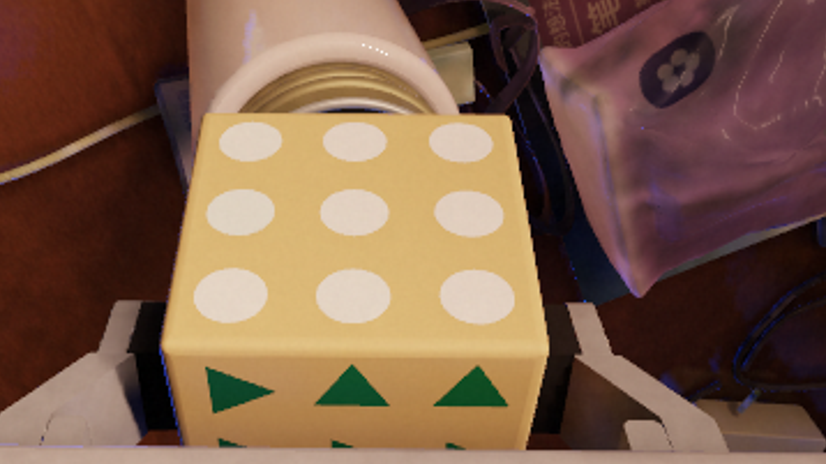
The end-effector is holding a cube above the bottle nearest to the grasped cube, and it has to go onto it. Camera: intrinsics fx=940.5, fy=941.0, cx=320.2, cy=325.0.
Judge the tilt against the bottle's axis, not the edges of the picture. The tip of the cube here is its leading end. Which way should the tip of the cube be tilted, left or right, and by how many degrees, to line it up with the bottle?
Left, 12 degrees

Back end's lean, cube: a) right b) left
b

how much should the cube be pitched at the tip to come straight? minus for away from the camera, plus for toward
-9°

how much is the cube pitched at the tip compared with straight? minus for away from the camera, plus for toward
+9°

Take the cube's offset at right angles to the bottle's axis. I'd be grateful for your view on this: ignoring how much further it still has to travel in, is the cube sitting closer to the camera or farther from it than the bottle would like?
closer

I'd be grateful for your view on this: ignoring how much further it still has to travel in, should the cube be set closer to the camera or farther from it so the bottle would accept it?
farther

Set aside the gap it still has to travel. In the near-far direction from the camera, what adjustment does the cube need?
Move it farther from the camera.

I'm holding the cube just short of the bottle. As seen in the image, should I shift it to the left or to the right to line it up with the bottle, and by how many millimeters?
To the left, 1 mm

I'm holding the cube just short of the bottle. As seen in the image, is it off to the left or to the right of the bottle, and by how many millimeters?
To the right, 1 mm

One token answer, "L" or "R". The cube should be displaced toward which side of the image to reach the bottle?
L
